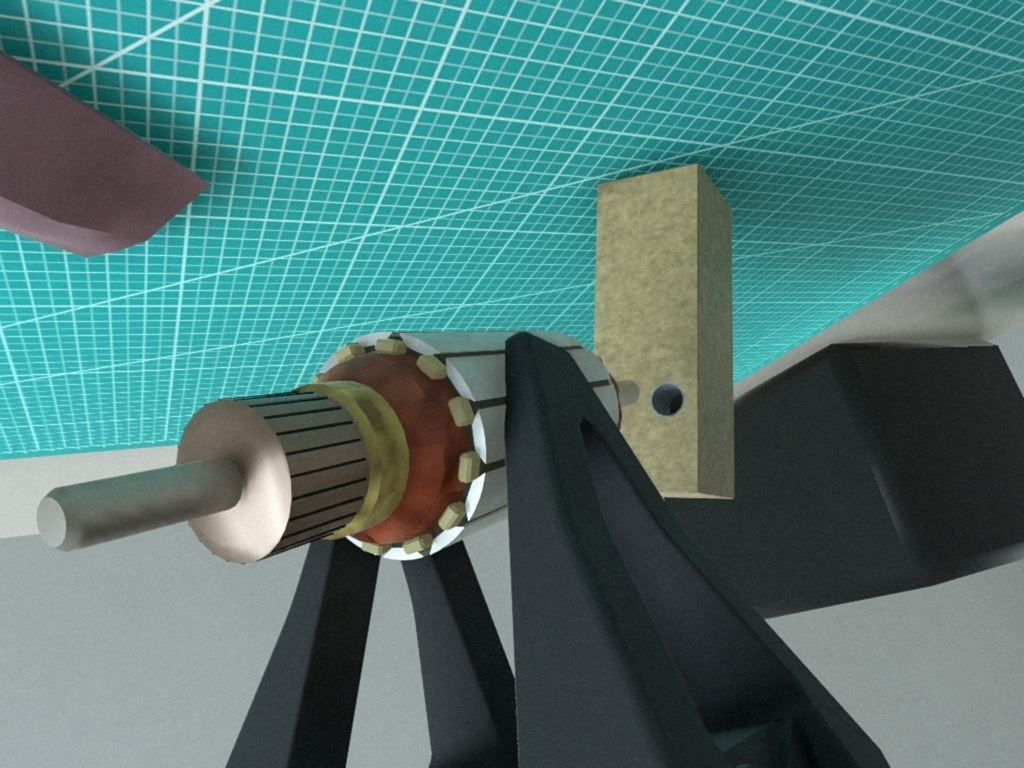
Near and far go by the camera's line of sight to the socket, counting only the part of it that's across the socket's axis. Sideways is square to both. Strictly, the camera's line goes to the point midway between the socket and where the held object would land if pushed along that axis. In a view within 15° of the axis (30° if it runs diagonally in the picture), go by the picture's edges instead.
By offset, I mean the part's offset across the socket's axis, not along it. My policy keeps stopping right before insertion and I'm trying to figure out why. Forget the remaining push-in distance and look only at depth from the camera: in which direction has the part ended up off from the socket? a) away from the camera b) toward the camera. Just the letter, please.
a
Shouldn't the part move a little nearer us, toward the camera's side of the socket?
Yes
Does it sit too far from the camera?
Yes.
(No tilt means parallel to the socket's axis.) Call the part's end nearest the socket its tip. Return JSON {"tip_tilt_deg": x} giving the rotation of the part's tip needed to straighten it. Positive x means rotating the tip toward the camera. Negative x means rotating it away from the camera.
{"tip_tilt_deg": 8}
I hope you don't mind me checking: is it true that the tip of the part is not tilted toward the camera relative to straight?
Yes
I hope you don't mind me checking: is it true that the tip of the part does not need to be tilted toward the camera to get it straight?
No
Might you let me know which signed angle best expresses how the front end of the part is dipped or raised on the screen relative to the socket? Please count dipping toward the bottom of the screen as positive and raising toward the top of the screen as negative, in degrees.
-12°
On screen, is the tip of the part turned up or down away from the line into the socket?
up
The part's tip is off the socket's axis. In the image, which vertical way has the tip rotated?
Up
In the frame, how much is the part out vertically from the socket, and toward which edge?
2.3 mm, toward the bottom edge
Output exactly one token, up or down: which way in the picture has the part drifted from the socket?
down
